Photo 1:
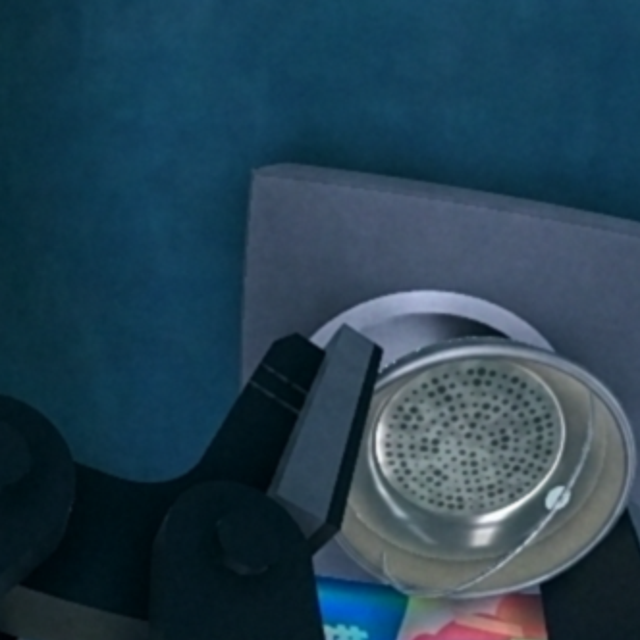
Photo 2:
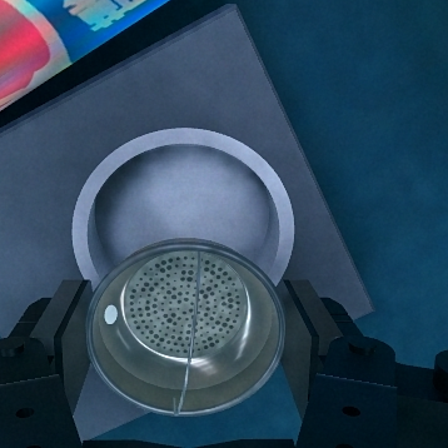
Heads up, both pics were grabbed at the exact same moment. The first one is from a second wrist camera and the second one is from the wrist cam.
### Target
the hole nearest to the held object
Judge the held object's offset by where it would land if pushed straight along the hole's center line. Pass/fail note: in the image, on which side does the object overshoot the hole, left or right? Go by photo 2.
Left

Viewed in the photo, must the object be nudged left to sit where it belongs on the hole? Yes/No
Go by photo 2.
No

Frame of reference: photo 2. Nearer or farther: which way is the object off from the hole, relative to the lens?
Farther

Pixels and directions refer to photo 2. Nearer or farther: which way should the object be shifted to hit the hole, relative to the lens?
Nearer
